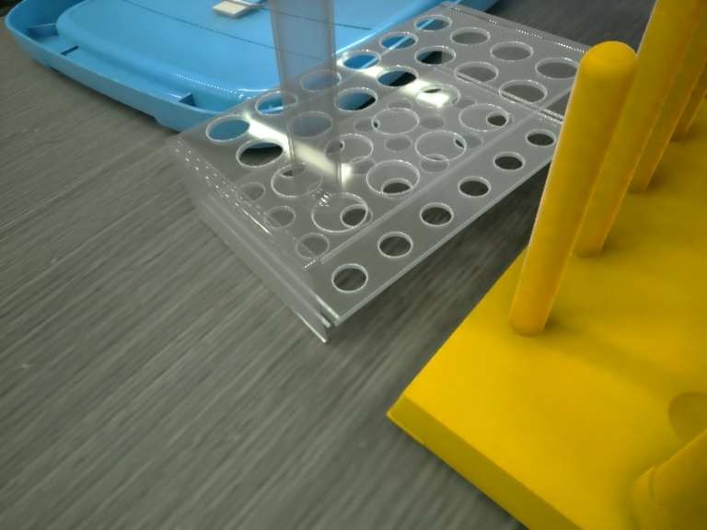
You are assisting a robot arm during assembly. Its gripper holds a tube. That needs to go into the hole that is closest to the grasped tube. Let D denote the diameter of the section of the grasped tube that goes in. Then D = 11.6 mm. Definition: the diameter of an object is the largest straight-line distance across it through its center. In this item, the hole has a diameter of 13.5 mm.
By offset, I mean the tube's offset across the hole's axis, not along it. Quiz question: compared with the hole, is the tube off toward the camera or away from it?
Away from it
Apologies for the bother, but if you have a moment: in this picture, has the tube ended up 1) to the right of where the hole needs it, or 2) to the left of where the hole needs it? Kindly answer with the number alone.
2
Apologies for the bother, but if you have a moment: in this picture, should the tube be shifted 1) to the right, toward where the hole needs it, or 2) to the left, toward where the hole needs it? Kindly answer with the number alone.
1
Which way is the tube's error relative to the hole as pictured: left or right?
Left
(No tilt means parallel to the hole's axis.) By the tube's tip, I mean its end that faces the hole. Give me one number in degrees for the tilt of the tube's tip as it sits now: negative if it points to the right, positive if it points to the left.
+4°
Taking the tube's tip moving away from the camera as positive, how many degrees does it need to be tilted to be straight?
3°
